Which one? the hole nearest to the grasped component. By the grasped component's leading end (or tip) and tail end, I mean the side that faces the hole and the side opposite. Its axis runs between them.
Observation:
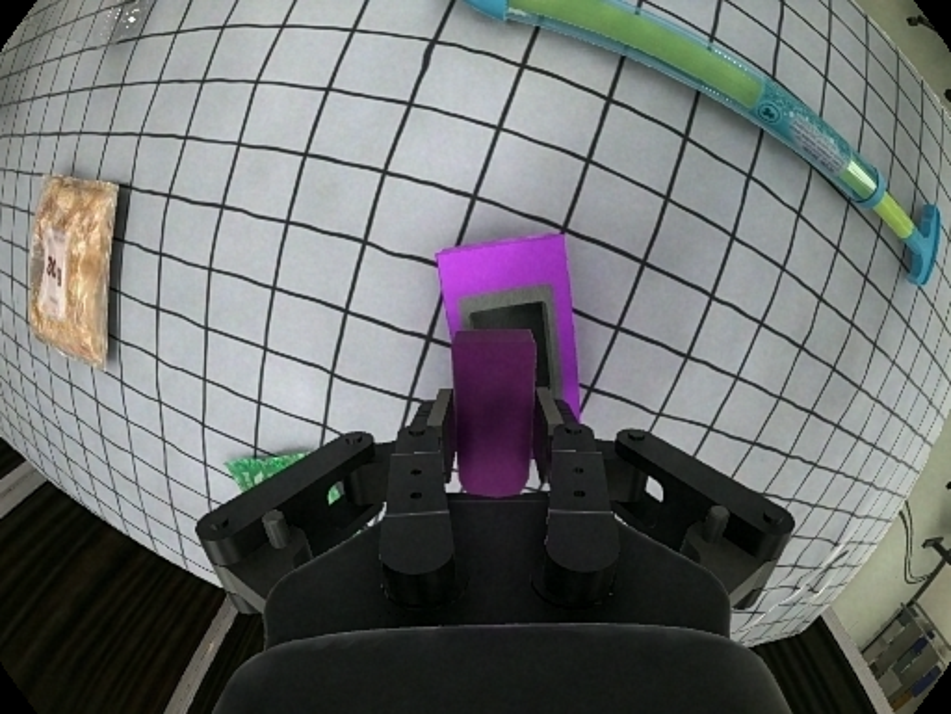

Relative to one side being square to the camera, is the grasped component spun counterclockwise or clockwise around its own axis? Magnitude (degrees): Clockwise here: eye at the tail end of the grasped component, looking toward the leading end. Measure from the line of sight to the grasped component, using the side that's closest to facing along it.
1° clockwise

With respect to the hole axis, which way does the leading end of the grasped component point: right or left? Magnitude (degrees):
1° right

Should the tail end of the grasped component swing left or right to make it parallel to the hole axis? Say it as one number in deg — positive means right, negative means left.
1

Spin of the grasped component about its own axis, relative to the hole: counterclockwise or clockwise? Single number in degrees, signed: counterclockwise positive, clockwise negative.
-8

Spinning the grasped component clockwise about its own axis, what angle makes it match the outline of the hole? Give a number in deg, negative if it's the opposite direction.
-8

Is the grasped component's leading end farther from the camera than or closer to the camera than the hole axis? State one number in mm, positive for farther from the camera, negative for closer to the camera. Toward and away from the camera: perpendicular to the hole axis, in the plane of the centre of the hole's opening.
5.5

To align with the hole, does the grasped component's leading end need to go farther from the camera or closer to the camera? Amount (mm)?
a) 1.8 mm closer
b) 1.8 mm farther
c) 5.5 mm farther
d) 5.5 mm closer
d
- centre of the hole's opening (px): (516, 377)
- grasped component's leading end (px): (492, 398)
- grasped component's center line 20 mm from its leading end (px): (493, 421)
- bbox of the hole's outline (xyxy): [467, 300, 558, 444]
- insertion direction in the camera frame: [0.02, -0.32, 0.95]
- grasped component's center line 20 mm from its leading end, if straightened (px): (493, 420)
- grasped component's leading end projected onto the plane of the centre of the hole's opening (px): (492, 392)
